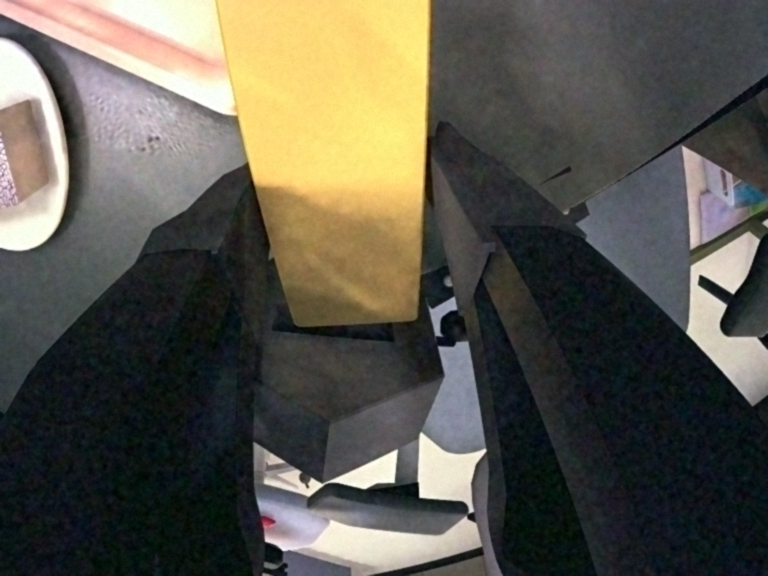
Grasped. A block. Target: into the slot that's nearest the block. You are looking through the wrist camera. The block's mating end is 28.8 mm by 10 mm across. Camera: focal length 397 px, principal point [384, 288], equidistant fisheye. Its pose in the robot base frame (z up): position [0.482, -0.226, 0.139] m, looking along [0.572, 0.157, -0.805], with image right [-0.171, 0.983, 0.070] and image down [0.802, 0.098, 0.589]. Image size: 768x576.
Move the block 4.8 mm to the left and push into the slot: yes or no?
No. Tilt the block's back end 11° to the right and 12° further from the camera, pivoting on its leading end. Then make that move, and push it straight in.
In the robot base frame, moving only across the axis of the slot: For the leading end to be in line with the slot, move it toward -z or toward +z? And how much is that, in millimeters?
0.3 mm -z
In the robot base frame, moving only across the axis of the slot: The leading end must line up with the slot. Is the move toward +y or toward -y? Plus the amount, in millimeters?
4.8 mm -y
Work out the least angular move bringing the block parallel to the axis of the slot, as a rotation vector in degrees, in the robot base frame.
[0, -11, -12]
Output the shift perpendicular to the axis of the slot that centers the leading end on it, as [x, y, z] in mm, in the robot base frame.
[0.0, -4.8, -0.3]
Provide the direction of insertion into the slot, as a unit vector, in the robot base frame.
[1.00, 0.00, 0.00]
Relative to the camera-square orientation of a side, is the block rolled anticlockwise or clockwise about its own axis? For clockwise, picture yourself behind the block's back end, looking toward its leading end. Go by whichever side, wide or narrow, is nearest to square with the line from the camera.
clockwise
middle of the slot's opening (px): [333, 321]
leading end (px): [355, 308]
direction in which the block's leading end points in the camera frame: [0.02, 0.68, 0.73]
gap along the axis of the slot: 5.0 mm
